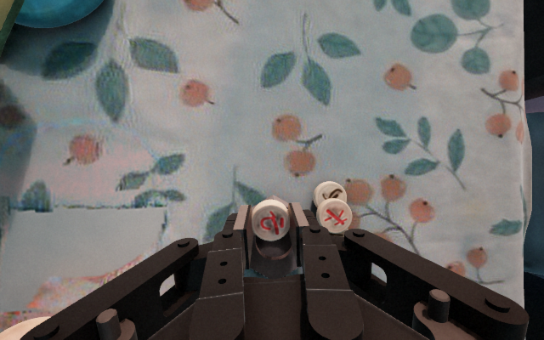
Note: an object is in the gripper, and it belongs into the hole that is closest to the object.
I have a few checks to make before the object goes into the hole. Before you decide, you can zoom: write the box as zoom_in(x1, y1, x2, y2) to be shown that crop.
zoom_in(200, 140, 330, 270)
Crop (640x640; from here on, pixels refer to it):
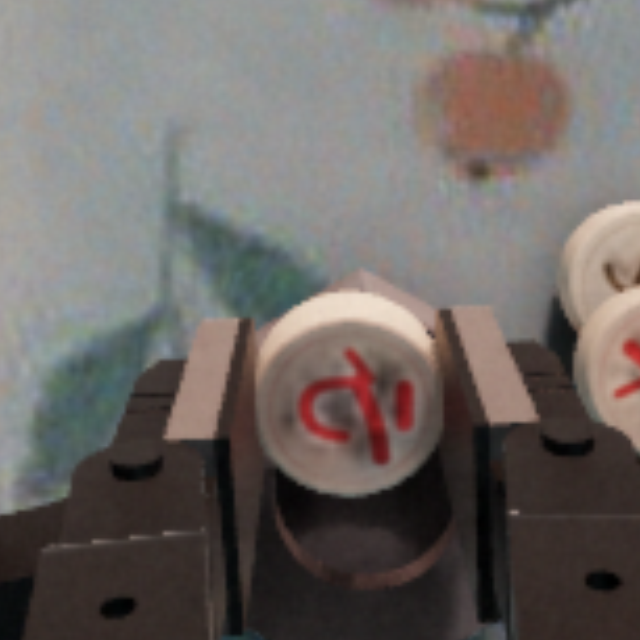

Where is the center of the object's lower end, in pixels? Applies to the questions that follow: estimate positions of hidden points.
[348, 376]

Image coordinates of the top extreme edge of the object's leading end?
[348, 289]

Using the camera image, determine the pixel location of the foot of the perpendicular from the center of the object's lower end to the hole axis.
[368, 506]

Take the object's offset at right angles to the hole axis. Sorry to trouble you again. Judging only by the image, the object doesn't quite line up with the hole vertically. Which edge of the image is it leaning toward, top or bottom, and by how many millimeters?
Top, 17.3 mm

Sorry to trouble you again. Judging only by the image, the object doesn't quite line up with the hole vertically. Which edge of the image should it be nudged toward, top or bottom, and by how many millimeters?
Bottom, 17.3 mm

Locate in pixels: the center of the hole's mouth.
[367, 495]

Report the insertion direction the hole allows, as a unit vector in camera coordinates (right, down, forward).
[-0.01, 0.00, 1.00]

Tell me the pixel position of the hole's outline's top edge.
[367, 400]

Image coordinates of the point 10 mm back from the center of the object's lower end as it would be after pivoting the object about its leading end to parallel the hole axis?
[348, 392]

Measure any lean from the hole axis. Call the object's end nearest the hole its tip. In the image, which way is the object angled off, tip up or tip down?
Tip up

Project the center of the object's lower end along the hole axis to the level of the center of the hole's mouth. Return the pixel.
[347, 369]

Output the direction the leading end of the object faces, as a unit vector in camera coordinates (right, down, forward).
[-0.02, -0.21, 0.98]

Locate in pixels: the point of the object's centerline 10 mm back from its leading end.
[349, 408]
